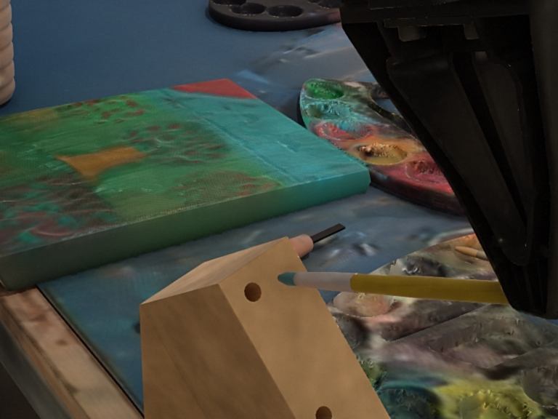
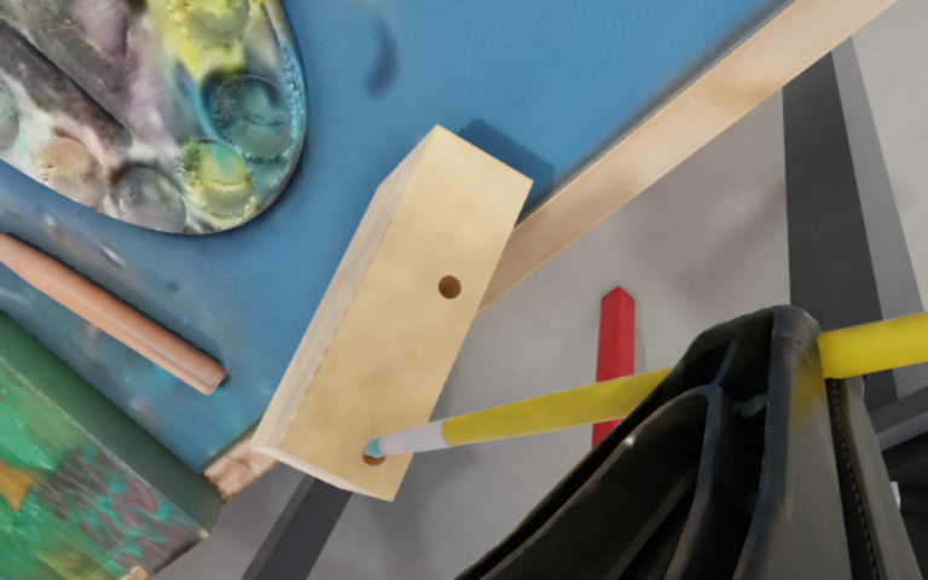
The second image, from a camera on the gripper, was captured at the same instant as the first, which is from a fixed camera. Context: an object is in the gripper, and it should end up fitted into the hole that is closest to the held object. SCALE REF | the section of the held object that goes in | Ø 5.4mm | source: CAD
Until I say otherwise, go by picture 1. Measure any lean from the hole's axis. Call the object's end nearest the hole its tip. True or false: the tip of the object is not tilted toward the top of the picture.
False

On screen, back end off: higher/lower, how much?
Lower, 9°

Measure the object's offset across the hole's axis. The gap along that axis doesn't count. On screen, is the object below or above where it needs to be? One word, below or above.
above

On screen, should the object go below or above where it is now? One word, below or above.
below

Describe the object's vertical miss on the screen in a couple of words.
Too far up

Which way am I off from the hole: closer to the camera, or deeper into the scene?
Deeper into the scene.

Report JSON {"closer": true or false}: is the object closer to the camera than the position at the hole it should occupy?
{"closer": false}

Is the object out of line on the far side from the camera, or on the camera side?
On the far side from the camera, 4.2 mm.

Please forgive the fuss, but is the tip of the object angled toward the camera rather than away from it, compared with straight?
No

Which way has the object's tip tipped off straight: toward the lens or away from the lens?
Away from the lens, by 2°.
